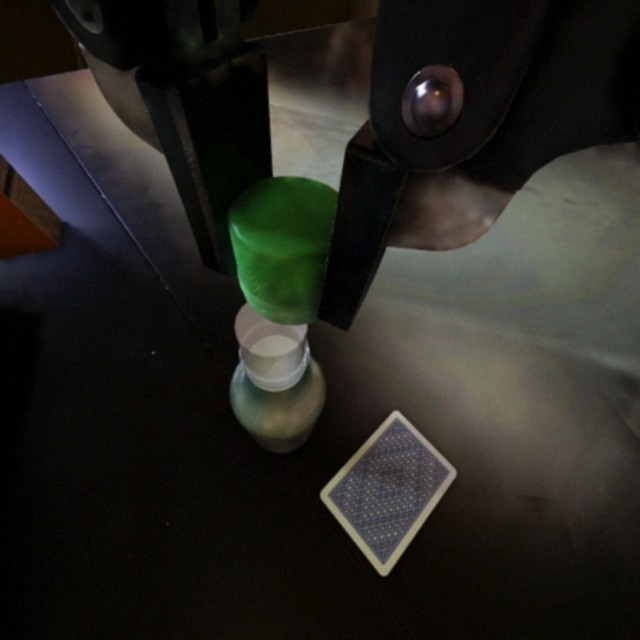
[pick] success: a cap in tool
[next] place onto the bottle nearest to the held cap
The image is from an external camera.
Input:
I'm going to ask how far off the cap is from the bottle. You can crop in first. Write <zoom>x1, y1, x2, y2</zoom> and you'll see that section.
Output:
<zoom>170, 200, 390, 420</zoom>
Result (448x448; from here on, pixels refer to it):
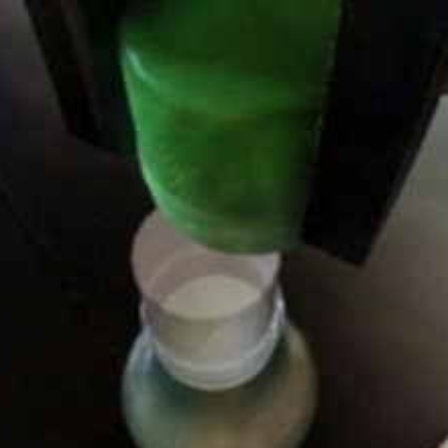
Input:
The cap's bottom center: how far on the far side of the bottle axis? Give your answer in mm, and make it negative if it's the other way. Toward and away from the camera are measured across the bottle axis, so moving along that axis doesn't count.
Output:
4
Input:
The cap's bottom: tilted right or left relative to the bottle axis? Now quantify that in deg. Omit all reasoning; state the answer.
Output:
0°
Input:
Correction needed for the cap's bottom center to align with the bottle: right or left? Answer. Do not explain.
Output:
Left
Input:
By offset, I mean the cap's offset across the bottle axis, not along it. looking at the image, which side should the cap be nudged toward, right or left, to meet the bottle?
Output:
left
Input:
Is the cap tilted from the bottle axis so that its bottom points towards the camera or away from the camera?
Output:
Towards
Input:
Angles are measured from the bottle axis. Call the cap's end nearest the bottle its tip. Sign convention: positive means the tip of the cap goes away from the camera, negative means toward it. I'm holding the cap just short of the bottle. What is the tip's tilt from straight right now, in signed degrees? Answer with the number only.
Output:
-3
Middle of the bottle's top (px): [207, 251]
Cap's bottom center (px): [249, 172]
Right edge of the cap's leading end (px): [345, 170]
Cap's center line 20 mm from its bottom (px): [251, 44]
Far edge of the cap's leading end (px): [245, 102]
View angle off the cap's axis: 39°
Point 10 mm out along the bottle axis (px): [203, 214]
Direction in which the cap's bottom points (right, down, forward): [-0.09, 0.53, 0.84]
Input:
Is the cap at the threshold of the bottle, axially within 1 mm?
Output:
No
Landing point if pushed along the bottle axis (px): [248, 223]
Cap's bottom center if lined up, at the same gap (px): [202, 203]
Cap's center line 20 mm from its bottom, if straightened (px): [252, 52]
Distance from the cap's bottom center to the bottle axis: 7 mm
